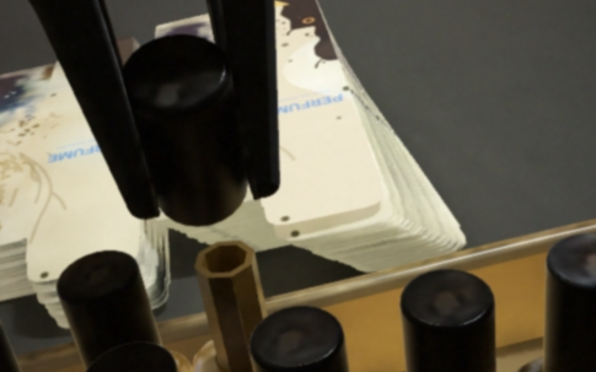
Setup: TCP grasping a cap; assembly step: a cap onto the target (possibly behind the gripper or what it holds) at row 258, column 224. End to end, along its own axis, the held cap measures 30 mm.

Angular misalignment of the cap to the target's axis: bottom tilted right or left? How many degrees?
0°

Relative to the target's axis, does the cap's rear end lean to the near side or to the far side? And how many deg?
near side, 22°

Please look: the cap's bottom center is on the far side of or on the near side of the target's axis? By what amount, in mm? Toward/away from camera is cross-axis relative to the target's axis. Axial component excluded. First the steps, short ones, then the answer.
Bottom at (202, 189), target at (224, 258)
Gap along the axis ≈ 22.6 mm
Pushed straight on, it lands at (226, 291)
Its miss has a component of 32.7 px to the near side
Scale that way ≈ 3.29 px/mm
Offset = 32.7 / 3.29 = 9.9 mm
Answer: near side, 9.9 mm

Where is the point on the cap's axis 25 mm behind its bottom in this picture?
(179, 91)

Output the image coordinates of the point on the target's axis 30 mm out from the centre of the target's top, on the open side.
(193, 123)

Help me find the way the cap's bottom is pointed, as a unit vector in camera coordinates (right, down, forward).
[0.04, 0.59, 0.81]

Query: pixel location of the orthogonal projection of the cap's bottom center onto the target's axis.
(201, 159)

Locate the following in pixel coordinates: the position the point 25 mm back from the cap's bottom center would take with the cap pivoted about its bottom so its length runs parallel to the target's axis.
(170, 55)
